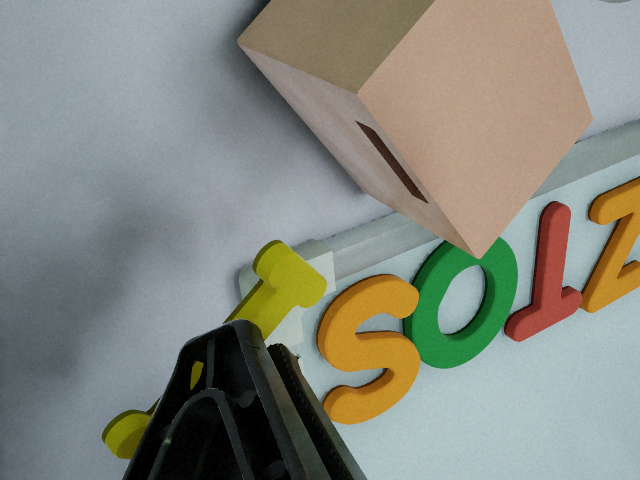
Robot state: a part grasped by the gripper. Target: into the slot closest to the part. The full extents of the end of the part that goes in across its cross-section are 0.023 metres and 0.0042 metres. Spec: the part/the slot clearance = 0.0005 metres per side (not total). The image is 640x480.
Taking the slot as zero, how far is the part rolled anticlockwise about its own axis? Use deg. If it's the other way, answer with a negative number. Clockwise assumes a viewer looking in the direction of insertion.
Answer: -18
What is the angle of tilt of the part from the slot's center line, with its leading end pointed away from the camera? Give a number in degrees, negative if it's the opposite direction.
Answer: 0
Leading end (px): (307, 261)
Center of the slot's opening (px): (394, 164)
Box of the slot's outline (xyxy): [354, 119, 430, 205]
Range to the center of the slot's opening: 12.5 cm
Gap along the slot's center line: 24 mm
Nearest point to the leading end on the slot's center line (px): (311, 264)
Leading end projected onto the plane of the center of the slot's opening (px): (390, 161)
